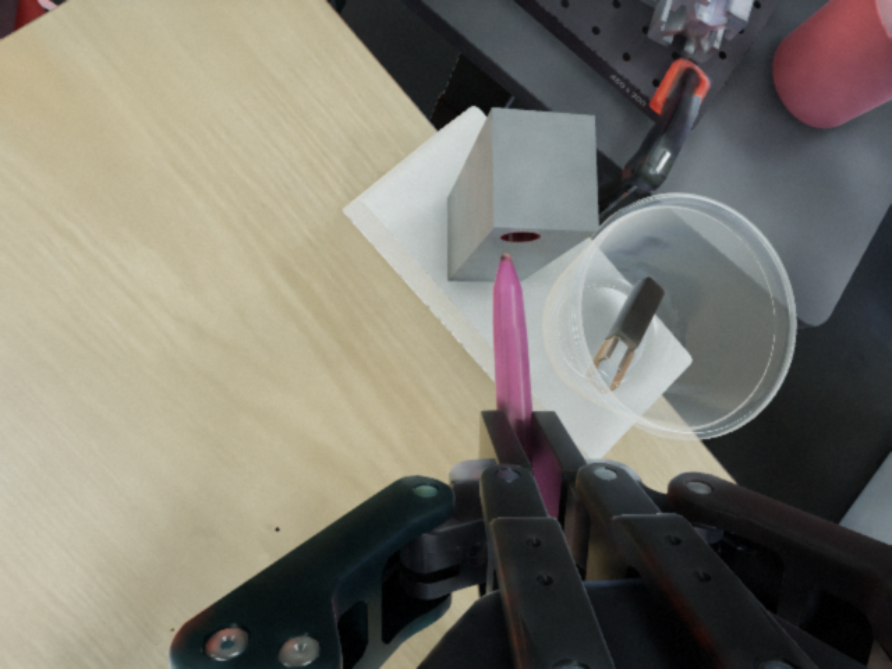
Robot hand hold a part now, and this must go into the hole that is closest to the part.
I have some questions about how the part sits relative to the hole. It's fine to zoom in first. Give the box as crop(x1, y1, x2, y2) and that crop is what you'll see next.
crop(420, 210, 580, 370)
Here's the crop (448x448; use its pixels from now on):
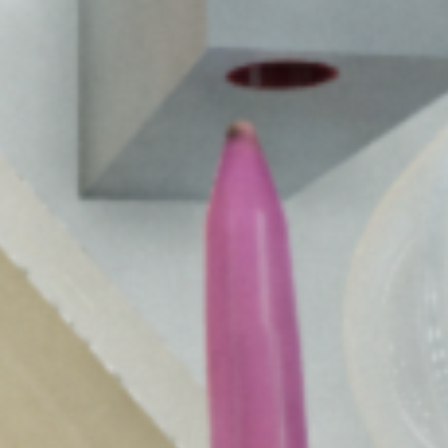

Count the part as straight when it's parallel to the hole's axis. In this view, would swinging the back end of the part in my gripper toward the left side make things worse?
No

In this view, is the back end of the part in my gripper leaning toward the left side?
No

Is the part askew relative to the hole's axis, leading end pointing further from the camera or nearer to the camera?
further

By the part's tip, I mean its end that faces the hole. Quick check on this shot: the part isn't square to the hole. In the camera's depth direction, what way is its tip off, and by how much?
Away from the camera, 15°

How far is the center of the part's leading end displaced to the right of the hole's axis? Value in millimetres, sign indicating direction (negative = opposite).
-5

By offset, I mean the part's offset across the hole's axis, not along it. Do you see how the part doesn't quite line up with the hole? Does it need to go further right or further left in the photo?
It needs to go further right.
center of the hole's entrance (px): [282, 75]
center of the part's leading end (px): [240, 123]
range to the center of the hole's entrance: 19.7 cm
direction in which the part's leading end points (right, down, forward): [-0.01, -0.93, 0.36]
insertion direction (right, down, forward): [-0.01, -0.99, 0.11]
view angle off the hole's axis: 74°
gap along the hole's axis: 6 mm
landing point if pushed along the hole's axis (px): [239, 77]
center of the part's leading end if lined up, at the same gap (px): [282, 121]
